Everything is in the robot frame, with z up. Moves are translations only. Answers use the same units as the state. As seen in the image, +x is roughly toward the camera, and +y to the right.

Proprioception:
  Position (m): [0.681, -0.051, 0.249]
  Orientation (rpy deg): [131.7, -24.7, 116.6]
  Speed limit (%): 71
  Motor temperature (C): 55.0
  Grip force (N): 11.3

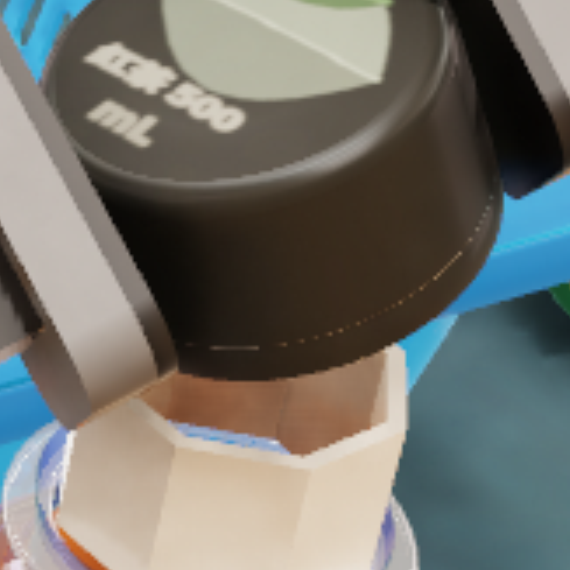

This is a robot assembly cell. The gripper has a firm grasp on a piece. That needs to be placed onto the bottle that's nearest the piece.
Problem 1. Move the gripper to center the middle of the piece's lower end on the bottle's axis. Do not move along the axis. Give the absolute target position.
[0.679, -0.051, 0.249]
